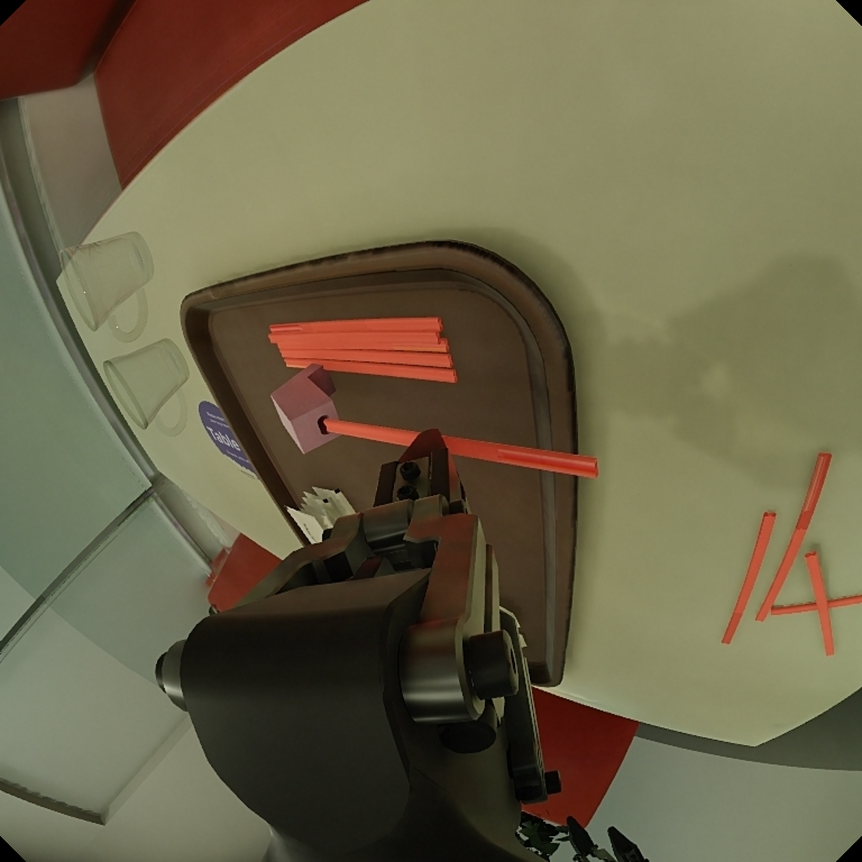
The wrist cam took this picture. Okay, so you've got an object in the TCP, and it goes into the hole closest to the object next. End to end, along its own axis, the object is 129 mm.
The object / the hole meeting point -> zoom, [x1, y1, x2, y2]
[270, 380, 390, 500]
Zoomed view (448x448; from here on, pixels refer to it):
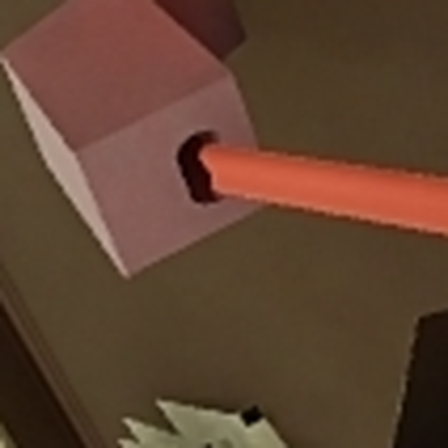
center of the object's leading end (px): (214, 168)
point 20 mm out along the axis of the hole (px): (263, 227)
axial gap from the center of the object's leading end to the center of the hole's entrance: 5.5 mm
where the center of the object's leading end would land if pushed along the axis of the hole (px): (200, 152)
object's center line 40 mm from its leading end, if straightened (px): (344, 303)
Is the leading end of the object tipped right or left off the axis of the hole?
left
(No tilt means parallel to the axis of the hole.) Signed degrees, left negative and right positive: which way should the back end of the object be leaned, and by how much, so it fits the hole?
-16°
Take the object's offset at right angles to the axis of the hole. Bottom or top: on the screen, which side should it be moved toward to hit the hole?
bottom
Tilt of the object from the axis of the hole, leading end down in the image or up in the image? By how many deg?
down, 12°
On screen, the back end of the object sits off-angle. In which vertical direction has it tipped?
Up
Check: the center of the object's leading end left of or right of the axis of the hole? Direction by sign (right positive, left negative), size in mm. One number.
-0.7
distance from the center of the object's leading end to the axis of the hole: 2.4 mm
